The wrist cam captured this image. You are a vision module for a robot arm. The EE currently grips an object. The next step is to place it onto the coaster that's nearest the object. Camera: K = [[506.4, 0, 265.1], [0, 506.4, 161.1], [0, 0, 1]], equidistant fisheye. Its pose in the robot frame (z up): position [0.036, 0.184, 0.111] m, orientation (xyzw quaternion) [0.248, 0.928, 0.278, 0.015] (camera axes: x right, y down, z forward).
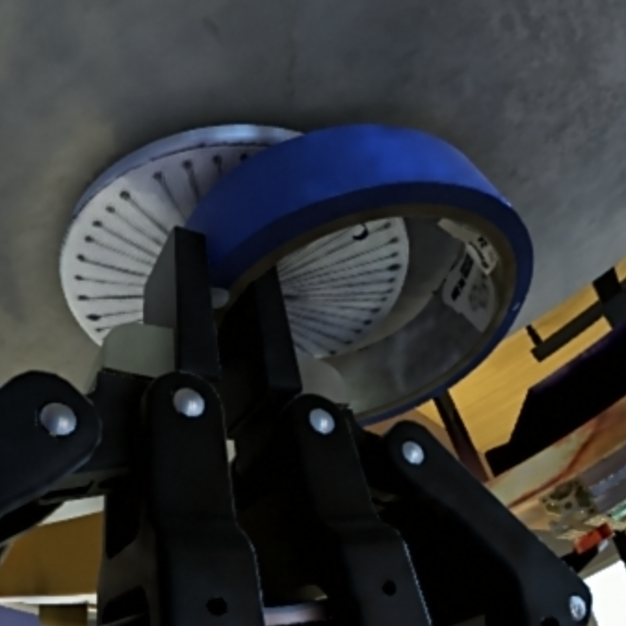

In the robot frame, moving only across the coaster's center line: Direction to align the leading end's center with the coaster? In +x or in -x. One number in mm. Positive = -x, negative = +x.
-28.9

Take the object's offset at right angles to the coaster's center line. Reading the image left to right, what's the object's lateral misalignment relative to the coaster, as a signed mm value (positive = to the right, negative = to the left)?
+29.4 mm

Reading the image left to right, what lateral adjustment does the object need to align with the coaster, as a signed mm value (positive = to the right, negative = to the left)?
-29.4 mm

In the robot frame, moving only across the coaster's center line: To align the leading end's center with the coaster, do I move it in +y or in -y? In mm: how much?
6.2 mm -y

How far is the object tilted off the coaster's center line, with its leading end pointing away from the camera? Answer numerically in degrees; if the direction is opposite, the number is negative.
+1

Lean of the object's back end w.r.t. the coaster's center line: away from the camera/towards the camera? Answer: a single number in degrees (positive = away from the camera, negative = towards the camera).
-1

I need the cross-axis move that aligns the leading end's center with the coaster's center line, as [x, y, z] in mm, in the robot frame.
[28.9, -6.2, 0.0]

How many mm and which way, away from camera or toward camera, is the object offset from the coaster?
3.4 mm toward the camera.

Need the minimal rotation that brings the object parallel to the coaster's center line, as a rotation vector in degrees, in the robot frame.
[0, 3, 0]

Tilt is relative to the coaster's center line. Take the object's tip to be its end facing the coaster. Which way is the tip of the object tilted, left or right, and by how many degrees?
Left, 3 degrees

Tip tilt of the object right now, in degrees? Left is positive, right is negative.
+3°

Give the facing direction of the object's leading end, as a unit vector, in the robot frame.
[0.06, -0.01, -1.00]
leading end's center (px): (338, 274)
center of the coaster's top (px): (237, 293)
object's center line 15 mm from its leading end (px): (354, 313)
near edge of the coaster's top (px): (193, 140)
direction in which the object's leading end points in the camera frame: [-0.17, -0.50, 0.85]
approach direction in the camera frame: [-0.11, -0.52, 0.84]
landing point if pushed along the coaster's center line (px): (335, 265)
